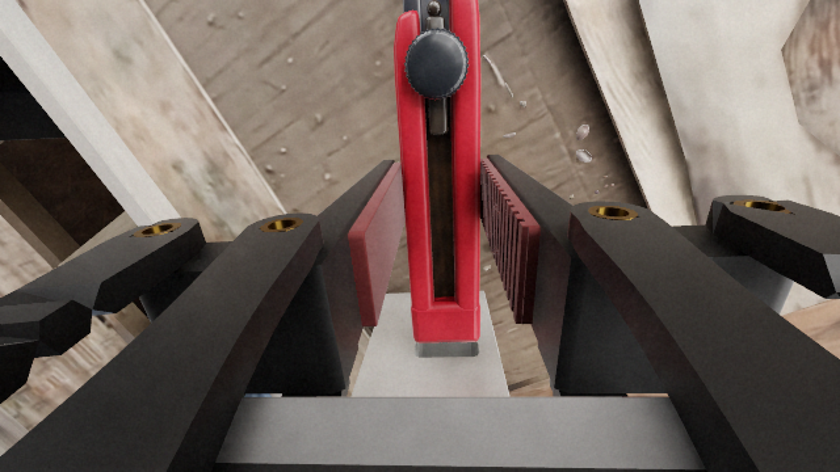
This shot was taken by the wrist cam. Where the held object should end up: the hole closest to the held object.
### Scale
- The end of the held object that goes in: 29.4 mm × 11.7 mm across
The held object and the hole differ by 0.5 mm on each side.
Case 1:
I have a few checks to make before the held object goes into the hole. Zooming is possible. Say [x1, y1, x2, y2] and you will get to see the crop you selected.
[300, 50, 650, 400]
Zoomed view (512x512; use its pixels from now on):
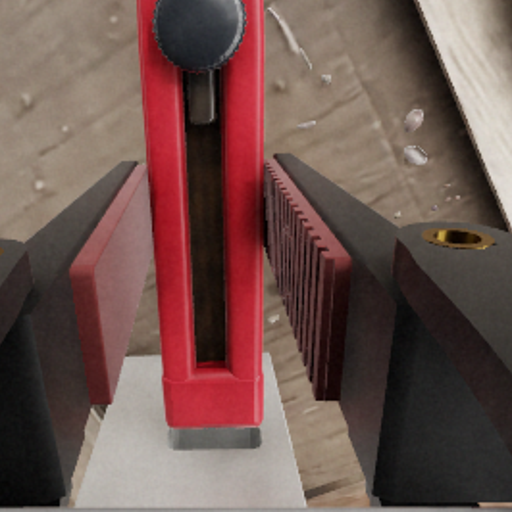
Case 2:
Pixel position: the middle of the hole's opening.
(213, 436)
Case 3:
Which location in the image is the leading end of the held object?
(213, 420)
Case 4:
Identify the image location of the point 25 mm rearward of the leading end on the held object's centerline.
(211, 348)
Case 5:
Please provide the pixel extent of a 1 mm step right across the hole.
3.1
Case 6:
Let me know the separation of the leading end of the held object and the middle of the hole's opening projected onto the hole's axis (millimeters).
10.8
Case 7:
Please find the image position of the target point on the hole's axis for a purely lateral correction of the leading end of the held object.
(212, 408)
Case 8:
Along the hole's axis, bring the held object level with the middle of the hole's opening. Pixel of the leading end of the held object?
(215, 449)
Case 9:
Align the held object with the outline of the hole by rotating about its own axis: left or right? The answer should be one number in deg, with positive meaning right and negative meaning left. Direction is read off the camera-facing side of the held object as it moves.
-1
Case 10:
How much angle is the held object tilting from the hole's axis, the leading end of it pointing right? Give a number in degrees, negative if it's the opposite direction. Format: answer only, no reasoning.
-1
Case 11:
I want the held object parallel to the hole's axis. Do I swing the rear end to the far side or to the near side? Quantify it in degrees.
1° to the far side
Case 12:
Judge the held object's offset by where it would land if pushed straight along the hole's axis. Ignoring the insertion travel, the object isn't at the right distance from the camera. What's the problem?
It's too close to the camera.
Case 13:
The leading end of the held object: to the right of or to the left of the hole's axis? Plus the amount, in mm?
0.3 mm right
